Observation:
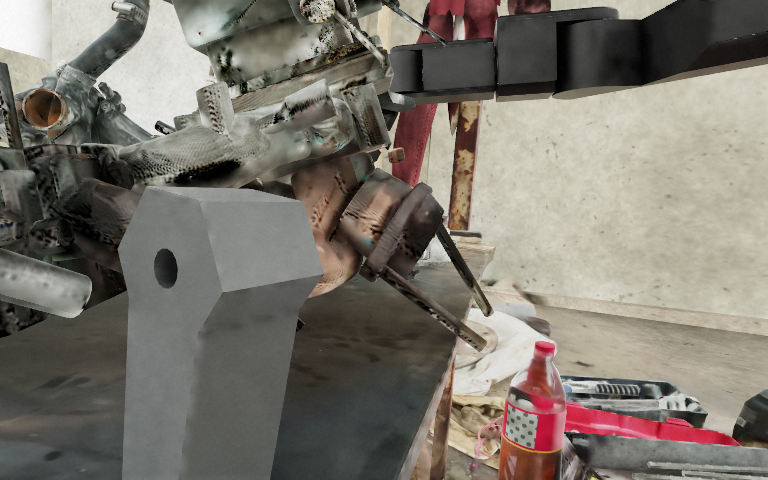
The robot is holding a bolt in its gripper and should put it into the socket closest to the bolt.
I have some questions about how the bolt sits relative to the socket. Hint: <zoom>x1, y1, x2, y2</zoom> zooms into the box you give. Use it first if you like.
<zoom>0, 160, 240, 400</zoom>
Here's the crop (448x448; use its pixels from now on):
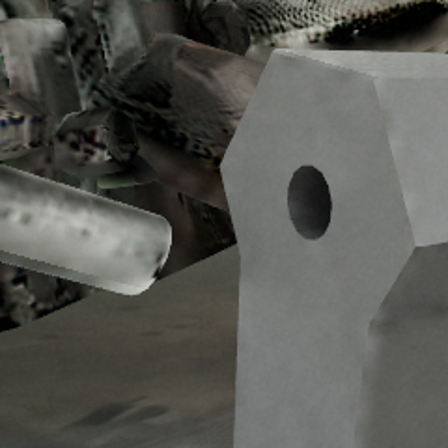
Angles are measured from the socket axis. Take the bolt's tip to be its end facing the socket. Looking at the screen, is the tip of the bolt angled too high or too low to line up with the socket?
Too low
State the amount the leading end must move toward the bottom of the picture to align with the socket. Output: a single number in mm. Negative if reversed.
-4
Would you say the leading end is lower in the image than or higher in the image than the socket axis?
lower
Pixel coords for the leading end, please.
(150, 256)
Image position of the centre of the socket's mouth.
(309, 202)
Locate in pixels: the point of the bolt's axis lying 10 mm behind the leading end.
(47, 226)
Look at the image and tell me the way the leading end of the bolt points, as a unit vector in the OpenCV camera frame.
[0.52, 0.37, 0.77]
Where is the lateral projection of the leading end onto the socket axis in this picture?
(146, 222)
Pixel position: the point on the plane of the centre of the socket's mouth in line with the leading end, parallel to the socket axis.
(312, 232)
